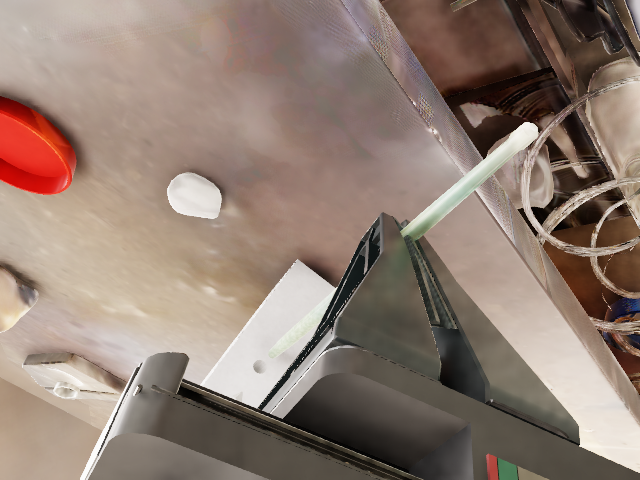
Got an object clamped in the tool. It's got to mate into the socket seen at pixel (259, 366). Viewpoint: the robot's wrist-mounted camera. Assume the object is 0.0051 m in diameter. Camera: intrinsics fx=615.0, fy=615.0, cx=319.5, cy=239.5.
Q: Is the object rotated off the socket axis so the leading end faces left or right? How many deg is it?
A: left, 1 degree

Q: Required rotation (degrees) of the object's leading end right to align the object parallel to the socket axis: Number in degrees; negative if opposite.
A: 1

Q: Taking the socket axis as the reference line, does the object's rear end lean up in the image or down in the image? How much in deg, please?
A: down, 1 degree

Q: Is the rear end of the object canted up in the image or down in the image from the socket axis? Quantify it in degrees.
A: down, 1 degree

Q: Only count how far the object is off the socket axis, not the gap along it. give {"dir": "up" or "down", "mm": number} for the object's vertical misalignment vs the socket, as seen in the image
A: {"dir": "up", "mm": 4.7}

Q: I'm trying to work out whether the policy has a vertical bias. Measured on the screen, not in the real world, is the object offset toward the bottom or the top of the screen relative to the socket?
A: Top
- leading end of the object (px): (271, 354)
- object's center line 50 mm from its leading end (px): (319, 313)
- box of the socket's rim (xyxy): [253, 359, 266, 373]
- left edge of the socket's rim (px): (253, 365)
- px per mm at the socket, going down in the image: 2.4
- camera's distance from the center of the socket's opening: 26.1 cm
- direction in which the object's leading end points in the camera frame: [-0.39, 0.44, 0.81]
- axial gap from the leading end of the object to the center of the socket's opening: 3.3 mm
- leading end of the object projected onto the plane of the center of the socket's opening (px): (269, 356)
